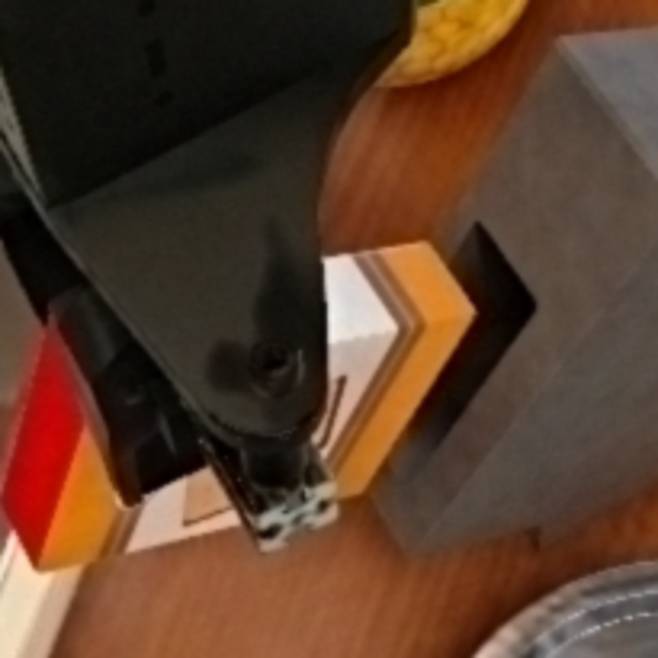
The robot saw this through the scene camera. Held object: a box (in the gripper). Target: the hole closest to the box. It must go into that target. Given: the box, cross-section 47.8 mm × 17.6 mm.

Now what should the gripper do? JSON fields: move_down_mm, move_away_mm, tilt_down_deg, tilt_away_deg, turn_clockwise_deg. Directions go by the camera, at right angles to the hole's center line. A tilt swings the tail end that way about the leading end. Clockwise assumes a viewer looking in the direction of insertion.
{"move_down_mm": -0.2, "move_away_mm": 2.5, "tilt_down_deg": 0, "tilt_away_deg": -1, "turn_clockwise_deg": 1}

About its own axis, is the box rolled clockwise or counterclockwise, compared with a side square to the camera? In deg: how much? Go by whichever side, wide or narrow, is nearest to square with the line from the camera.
Counterclockwise, 36 degrees

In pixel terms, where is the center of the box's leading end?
(396, 374)

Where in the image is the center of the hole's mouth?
(439, 364)

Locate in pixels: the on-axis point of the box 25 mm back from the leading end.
(283, 399)

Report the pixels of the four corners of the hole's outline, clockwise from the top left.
(477, 217), (539, 305), (406, 491), (356, 412)

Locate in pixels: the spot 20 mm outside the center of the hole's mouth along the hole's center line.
(354, 382)

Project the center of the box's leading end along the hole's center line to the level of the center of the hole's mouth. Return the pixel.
(448, 363)
